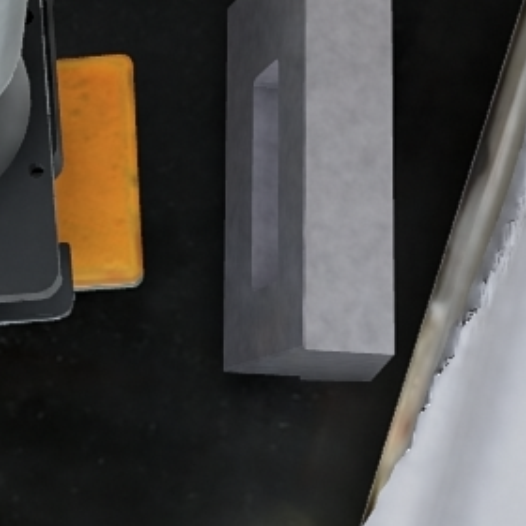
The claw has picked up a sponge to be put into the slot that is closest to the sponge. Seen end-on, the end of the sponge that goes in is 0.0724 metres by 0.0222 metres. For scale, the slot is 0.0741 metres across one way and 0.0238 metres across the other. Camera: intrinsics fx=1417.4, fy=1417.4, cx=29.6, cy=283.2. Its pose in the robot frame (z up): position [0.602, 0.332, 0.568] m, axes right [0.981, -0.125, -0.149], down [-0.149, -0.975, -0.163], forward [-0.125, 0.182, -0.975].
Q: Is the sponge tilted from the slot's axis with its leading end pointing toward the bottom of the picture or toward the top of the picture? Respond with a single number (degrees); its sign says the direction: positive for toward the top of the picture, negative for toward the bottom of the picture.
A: 8
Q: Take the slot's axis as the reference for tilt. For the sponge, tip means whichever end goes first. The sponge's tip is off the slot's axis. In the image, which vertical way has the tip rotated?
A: Up
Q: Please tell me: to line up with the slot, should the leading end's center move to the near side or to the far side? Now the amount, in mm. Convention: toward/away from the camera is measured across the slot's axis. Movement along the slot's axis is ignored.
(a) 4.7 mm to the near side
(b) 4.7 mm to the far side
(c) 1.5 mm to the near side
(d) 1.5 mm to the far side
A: b
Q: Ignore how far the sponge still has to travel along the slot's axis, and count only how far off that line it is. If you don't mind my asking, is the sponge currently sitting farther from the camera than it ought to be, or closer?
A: closer
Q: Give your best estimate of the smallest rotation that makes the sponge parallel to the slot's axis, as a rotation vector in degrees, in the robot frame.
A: [1, 16, -4]
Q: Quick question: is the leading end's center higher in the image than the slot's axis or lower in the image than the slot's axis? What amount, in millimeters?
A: Lower, 1.5 mm
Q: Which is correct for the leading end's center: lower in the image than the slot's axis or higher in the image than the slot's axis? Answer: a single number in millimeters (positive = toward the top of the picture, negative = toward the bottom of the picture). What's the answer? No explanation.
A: -1.5
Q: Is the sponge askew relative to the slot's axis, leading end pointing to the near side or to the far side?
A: Near side
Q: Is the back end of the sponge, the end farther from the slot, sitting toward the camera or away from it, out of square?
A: Away from it
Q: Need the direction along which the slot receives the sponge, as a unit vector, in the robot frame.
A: [0.93, -0.15, -0.34]
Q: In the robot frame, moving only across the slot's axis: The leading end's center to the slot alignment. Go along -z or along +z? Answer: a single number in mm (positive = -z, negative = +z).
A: 3.9
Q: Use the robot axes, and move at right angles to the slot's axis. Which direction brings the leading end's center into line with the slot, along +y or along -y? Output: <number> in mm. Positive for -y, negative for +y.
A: -2.8
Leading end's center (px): x=138, y=170
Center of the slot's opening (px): x=265, y=176
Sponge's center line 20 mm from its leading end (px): x=76, y=174
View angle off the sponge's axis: 90°
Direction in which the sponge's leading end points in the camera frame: [1.00, -0.05, -0.07]
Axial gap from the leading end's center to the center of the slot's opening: 44.3 mm
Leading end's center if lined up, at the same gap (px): x=135, y=165
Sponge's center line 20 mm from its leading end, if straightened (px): x=77, y=165
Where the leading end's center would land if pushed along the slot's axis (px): x=269, y=181
